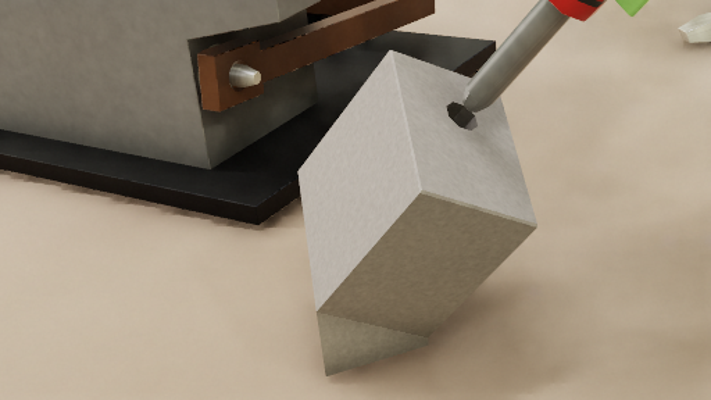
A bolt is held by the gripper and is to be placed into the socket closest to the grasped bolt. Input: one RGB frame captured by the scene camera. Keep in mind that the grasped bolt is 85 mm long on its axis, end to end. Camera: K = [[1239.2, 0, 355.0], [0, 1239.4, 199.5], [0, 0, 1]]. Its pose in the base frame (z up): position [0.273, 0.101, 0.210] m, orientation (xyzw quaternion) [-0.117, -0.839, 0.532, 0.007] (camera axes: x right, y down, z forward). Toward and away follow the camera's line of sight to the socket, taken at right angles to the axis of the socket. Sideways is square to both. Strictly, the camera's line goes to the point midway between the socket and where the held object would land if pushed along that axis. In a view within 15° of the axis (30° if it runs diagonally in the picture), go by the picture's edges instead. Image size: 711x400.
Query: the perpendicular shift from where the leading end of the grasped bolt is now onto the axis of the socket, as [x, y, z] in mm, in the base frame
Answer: [-1.5, -1.8, -0.1]
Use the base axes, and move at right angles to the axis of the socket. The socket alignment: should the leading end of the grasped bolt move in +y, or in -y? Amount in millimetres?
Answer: -y, 2 mm
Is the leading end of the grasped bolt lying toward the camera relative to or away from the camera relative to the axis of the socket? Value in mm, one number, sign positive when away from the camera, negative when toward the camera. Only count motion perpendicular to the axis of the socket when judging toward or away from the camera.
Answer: -2
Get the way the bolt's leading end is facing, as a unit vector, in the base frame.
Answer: [0.50, -0.45, -0.74]
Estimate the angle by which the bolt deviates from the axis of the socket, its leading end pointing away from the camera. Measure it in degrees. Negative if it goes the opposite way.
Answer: 3
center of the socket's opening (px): [462, 116]
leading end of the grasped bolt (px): [470, 105]
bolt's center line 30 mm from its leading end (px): [538, 27]
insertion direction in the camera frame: [-0.50, 0.61, 0.62]
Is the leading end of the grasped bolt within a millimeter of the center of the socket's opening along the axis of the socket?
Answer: no
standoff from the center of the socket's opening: 5 mm
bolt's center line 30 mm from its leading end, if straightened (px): [538, 24]
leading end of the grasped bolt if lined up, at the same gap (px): [473, 102]
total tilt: 3 deg
